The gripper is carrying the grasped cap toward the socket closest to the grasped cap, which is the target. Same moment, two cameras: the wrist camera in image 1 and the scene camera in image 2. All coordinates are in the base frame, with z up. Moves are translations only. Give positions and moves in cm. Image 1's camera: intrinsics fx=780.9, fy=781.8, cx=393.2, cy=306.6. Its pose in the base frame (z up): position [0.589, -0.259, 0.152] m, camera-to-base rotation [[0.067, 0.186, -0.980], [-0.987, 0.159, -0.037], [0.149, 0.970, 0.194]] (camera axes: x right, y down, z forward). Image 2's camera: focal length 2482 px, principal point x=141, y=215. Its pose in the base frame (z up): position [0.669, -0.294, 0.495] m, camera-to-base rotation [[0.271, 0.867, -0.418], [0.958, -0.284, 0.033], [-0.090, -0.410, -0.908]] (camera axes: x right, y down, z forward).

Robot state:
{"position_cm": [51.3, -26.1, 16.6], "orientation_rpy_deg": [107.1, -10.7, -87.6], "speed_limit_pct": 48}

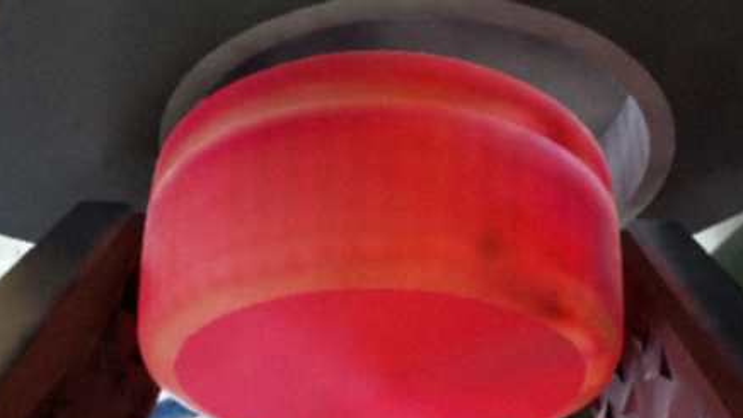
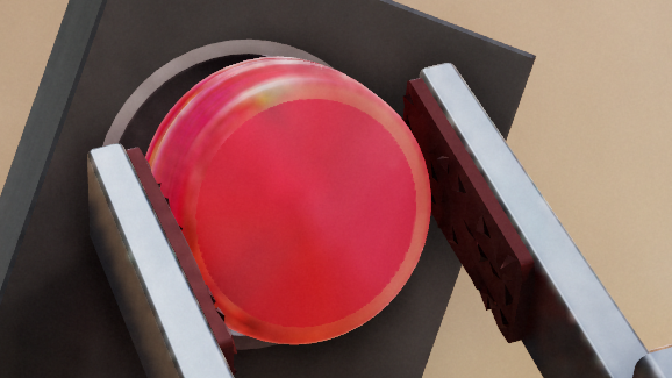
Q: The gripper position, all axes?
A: [51.3, -26.1, 16.6]
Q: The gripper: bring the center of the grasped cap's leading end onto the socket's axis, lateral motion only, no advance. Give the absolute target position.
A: [51.3, -26.4, 16.6]
